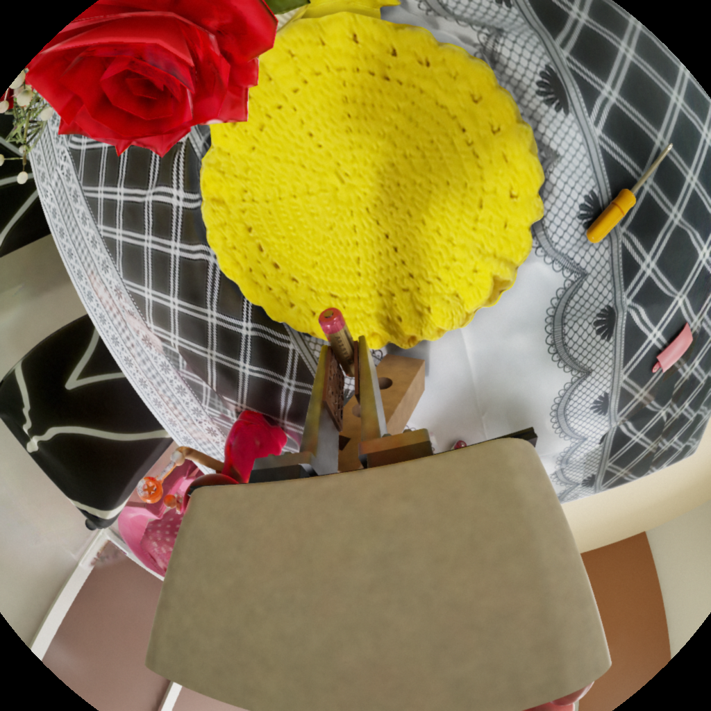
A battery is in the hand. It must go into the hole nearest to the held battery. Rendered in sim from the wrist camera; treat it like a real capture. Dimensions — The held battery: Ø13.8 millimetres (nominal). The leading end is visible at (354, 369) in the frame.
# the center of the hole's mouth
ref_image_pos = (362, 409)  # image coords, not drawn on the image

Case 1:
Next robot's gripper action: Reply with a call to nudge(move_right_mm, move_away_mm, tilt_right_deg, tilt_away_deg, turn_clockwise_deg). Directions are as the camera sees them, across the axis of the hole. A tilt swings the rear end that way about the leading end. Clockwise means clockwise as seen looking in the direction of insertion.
nudge(1.6, 0.6, 11, 17, 0)

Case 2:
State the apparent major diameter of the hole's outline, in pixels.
23 px

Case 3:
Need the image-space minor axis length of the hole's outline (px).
15 px

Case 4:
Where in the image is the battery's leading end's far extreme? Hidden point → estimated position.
(353, 361)

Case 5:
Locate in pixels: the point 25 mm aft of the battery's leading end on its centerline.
(342, 344)

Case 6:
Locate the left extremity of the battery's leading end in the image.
(344, 372)

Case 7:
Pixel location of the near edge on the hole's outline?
(364, 417)

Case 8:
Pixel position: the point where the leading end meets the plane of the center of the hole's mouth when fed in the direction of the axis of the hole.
(360, 410)

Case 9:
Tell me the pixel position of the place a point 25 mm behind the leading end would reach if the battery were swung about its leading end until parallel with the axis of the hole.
(350, 335)
